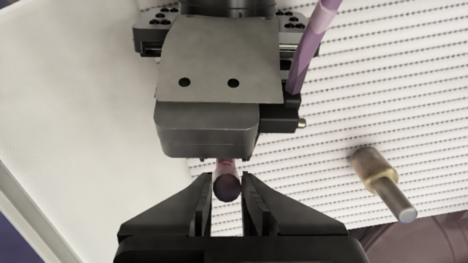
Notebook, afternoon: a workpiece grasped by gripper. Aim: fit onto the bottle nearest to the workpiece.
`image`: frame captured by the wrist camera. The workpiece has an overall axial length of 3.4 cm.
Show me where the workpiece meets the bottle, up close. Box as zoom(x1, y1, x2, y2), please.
zoom(170, 140, 280, 250)
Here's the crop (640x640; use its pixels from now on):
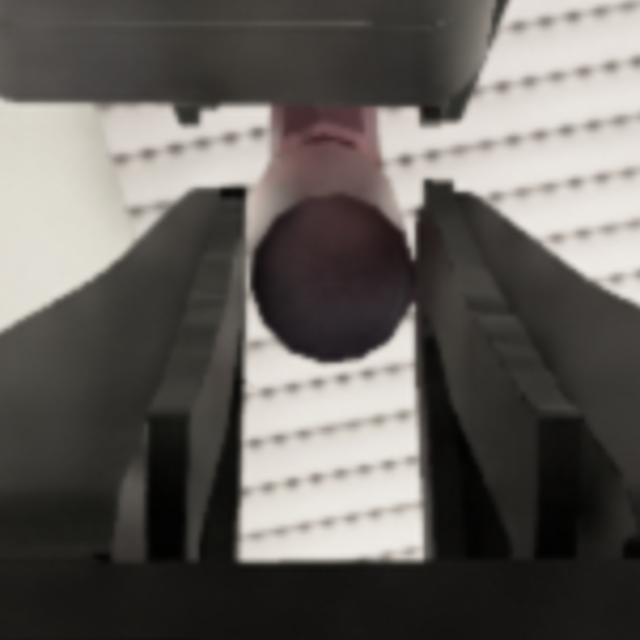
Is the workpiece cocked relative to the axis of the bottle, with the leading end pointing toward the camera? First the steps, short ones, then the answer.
If it were straight, the workpiece would be seen about 33° from end-on
It's seen about 9° from end-on
Its back end leans 33 - 9 = 24° toward the camera, so its leading end points away from the camera
Final answer: no
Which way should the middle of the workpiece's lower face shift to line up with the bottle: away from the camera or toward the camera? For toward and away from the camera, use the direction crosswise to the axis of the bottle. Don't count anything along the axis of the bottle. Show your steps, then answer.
Leading end at (323, 220), bottle at (325, 170)
Gap along the axis ≈ 14.4 mm
Pushed straight on, it lands at (321, 147)
Its miss has a component of 23.3 px toward the camera
Scale that way ≈ 7.85 px/mm
Offset = 23.3 / 7.85 = 3.0 mm
Final answer: away
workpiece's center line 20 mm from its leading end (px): (329, 253)
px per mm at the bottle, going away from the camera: 7.8
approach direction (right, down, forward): [-0.04, -0.43, 0.90]
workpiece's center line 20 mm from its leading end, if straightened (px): (326, 339)
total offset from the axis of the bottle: 3.0 mm
